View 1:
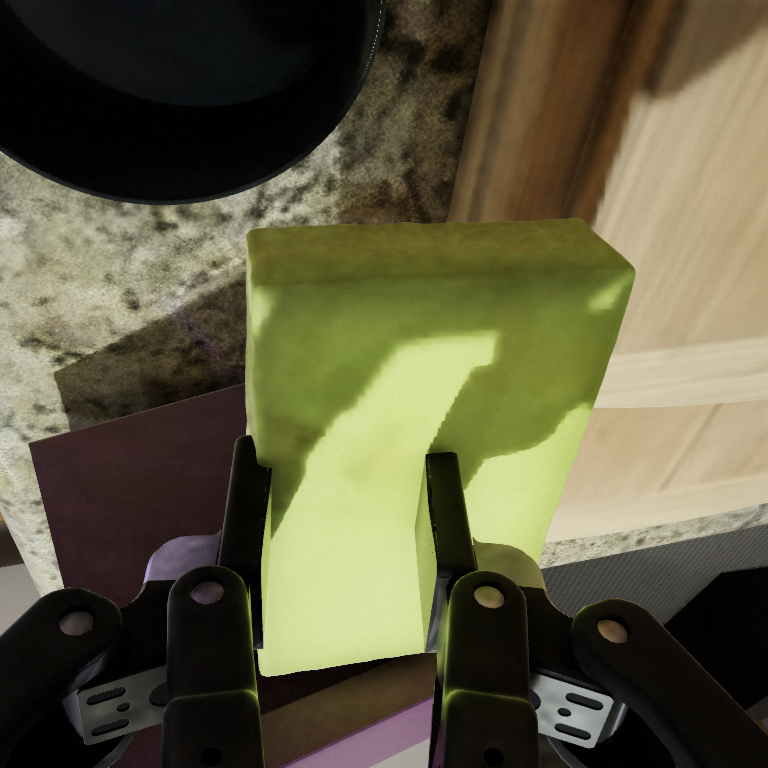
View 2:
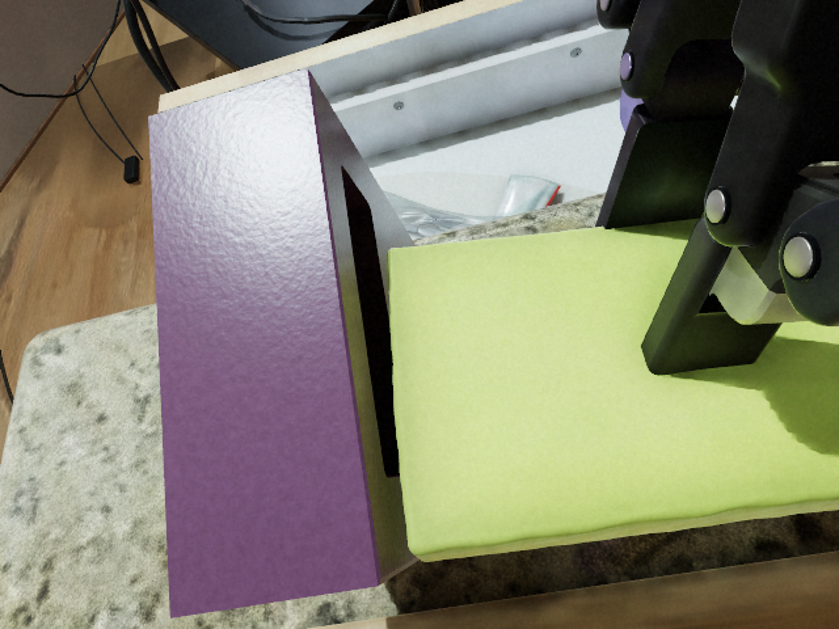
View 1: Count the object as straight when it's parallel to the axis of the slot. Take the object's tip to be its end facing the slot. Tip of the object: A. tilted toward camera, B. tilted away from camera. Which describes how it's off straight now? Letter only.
A
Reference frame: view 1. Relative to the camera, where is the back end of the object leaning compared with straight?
Away from the camera
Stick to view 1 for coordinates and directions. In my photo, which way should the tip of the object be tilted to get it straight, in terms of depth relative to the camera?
Away from the camera
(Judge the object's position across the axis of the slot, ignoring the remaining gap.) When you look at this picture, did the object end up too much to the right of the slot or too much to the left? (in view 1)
right
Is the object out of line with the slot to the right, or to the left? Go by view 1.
right
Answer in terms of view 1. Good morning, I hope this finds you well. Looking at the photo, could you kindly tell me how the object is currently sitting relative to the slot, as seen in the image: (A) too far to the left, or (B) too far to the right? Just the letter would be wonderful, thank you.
B
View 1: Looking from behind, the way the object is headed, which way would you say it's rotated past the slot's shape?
Clockwise.
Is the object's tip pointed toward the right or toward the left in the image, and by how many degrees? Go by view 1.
Toward the right, 2°
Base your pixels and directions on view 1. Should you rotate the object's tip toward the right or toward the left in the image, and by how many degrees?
Toward the left, 2°
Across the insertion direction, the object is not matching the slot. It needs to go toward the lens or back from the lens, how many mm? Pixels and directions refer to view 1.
Toward the lens, 7.0 mm.
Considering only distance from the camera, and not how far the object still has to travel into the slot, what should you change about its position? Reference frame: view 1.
Move it closer to the camera
